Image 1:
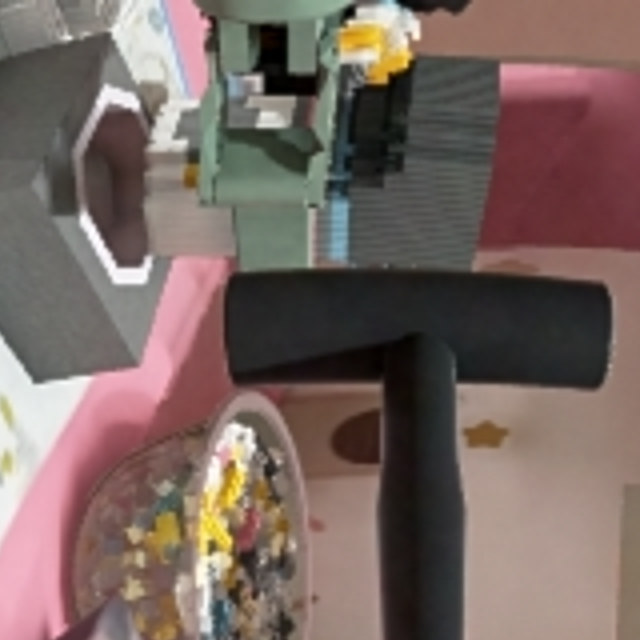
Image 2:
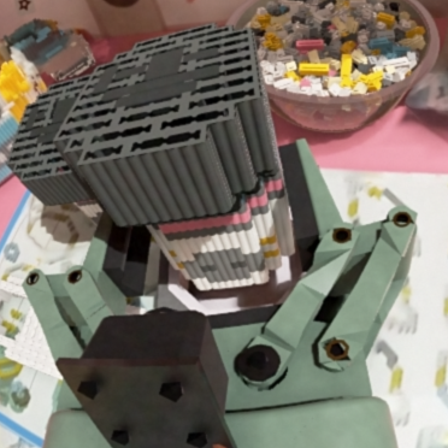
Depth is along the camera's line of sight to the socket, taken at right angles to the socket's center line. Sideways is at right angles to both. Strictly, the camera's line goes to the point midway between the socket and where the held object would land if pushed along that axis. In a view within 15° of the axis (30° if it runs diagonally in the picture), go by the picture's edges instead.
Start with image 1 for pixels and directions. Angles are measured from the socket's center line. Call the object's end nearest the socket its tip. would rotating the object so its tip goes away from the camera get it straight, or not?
yes
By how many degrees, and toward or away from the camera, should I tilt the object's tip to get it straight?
9.6 degrees, away from the camera.
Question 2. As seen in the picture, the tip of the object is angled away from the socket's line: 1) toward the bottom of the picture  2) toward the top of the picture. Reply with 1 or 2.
2
